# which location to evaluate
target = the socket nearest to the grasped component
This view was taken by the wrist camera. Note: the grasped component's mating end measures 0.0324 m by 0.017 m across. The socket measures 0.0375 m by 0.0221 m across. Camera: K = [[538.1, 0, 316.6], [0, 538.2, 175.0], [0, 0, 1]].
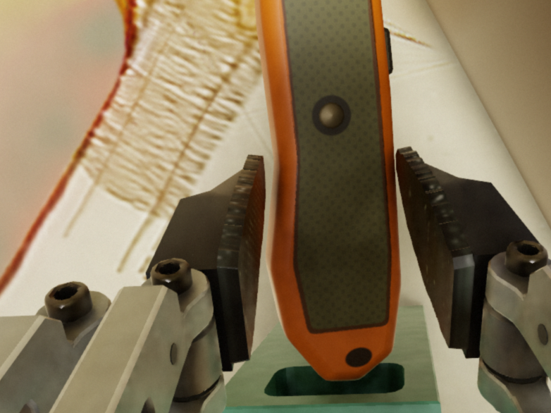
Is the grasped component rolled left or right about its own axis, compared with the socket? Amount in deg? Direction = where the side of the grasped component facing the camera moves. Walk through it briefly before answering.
Across its leading end, its midline runs from (323, 375) to (364, 367)
Matched to the socket, that would run from (322, 371) to (365, 371)
So it's rolled about 21° right
=> Right, 21°

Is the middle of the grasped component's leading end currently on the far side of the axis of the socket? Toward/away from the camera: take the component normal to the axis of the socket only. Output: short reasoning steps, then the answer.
Leading end at (343, 371), socket at (335, 378)
Gap along the axis ≈ 2.4 mm
Pushed straight in, it lands at (344, 380)
Its miss has a component of 2.1 px to the near side
Scale that way ≈ 1.34 px/mm
Offset = 2.1 / 1.34 = 1.6 mm
=> No

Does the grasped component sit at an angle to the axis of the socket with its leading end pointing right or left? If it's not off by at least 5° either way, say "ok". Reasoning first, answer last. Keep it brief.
Leading end at (343, 371)
50 mm back along its center line: (328, 191)
If it were straight, that would be at (326, 188)
The difference has a component of 1.5 px right
At about 3.75 px/mm, that's 1.5 / 3.75 = 0.4 mm
Its tail end leans asin(0.4 / 50) = 0° that way
=> ok

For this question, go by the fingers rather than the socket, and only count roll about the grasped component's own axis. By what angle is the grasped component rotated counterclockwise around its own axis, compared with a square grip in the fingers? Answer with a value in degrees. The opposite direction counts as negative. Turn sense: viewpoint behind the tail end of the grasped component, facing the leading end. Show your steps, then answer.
Across its leading end, its midline runs from (323, 375) to (364, 367)
Square in the fingers, that would run from (322, 373) to (365, 369)
So it's rolled about 12° counterclockwise
=> 12

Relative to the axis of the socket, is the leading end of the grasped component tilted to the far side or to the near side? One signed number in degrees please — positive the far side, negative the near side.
9

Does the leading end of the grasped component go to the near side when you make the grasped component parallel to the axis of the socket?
Yes

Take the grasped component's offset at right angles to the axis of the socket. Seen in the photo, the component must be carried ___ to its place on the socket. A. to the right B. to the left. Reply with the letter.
B

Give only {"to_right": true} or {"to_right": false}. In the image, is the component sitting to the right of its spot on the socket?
{"to_right": true}

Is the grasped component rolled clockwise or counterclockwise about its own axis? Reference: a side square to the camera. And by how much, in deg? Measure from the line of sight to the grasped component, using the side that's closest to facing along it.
Counterclockwise, 13°
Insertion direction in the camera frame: [0.09, 1.00, -0.01]
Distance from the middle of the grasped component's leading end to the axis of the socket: 2.9 mm
